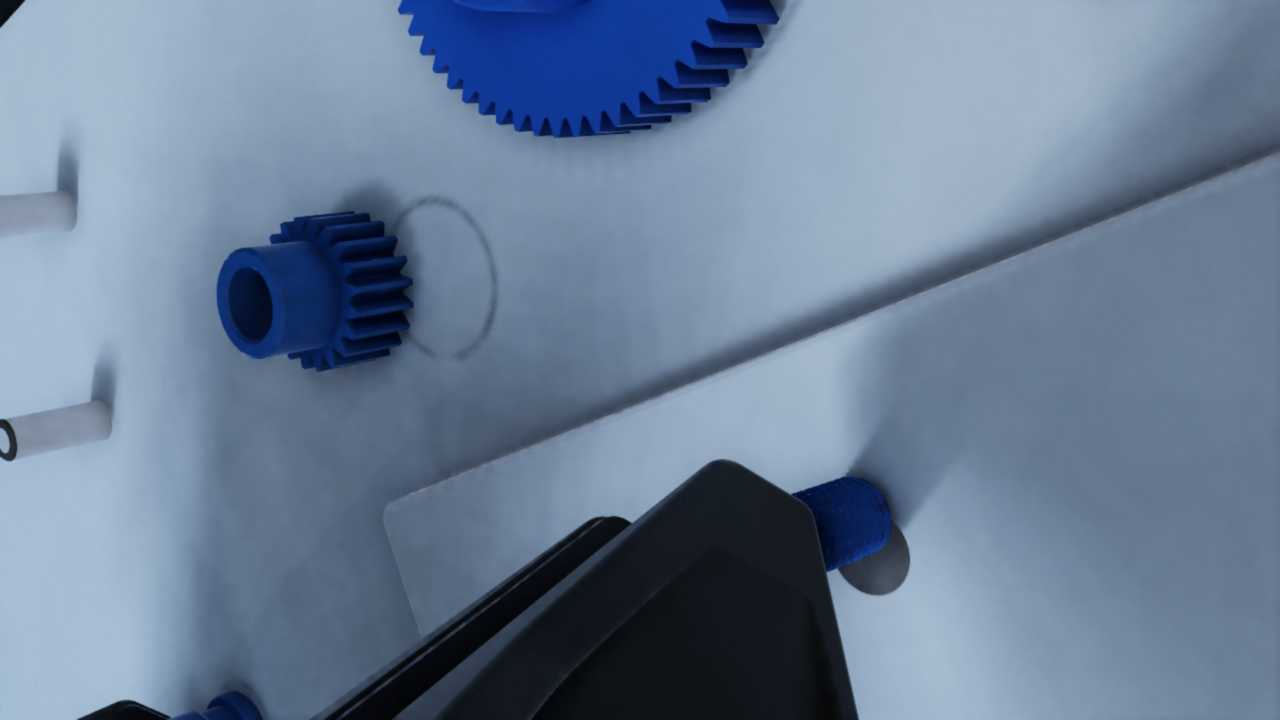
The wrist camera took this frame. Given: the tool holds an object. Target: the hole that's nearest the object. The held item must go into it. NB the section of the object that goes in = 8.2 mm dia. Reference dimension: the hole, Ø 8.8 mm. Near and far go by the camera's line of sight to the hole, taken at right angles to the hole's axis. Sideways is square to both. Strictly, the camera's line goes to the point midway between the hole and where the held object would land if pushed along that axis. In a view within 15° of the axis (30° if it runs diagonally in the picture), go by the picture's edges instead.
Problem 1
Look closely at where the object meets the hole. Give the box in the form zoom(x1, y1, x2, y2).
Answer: zoom(710, 370, 970, 630)
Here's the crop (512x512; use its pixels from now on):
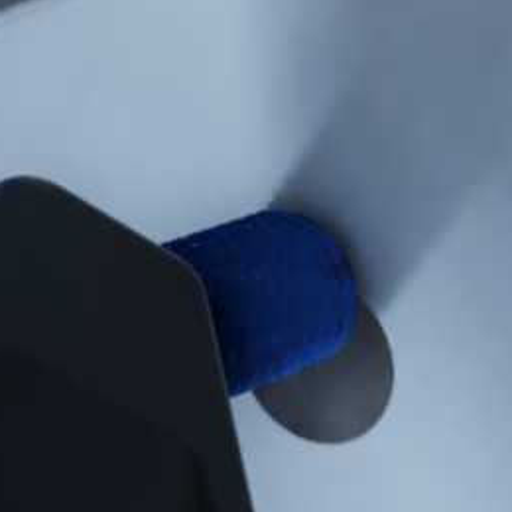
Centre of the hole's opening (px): (314, 359)
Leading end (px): (290, 286)
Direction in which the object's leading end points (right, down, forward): [0.65, -0.11, 0.75]
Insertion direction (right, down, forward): [0.63, -0.16, 0.76]
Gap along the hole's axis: 1.9 mm
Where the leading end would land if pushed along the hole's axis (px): (308, 277)
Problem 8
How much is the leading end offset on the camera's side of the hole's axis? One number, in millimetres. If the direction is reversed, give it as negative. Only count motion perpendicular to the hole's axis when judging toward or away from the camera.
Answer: 2.1
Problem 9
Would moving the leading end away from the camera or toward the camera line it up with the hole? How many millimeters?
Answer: Away, 2.1 mm
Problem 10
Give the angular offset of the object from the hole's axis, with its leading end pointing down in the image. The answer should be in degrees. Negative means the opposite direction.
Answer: 3
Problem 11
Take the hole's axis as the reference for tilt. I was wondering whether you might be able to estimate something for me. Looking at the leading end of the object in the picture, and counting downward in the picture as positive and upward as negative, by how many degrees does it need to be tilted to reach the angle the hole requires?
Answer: -3°
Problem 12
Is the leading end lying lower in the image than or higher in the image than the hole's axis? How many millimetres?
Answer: Higher, 3.9 mm
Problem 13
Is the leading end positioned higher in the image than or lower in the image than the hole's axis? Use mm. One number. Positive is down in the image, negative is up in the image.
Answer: -3.9
